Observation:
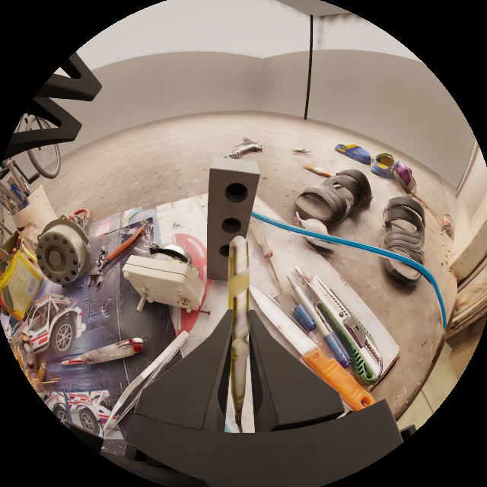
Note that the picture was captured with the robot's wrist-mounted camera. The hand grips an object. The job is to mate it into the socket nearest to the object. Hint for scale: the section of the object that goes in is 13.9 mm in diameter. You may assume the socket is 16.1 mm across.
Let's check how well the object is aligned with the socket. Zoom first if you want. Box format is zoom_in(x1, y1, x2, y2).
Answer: zoom_in(160, 190, 270, 300)
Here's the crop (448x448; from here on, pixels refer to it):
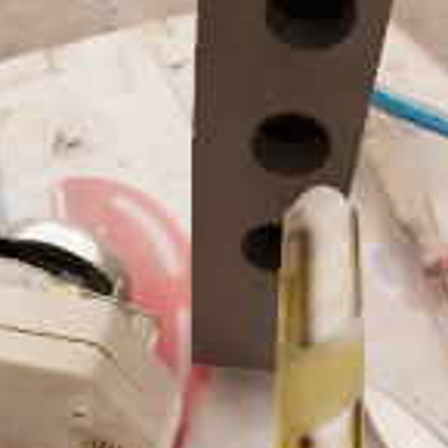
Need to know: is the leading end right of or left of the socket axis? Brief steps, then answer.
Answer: Leading end at (322, 194), socket at (290, 145)
Gap along the axis ≈ 14.1 mm
Pushed straight in, it lands at (323, 145)
Its miss has a component of 32.1 px right
Scale that way ≈ 5.05 px/mm
Offset = 32.1 / 5.05 = 6.4 mm
So: Right
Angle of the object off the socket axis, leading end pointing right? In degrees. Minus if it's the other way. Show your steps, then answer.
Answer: Leading end at (322, 194)
30 mm back along its center line: (321, 352)
If it were straight, that would be at (323, 327)
The difference has a component of 0.0 px left
At about 6.27 px/mm, that's 0.0 / 6.27 = 0.0 mm
Its back end leans asin(0.0 / 30) = 0° that way
So: 0
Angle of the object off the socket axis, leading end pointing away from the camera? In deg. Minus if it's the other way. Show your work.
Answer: If it were straight, the object would be seen about 43° from end-on
It's seen about 59° from end-on
Its back end leans 59 - 43 = 16° away from the camera, so its leading end points towards the camera
So: -16
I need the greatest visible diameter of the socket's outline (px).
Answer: 82
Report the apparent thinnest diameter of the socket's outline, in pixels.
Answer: 64
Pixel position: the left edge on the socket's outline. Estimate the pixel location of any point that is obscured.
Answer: (249, 144)
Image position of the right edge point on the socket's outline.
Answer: (331, 147)
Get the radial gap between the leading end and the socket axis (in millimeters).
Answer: 6.4
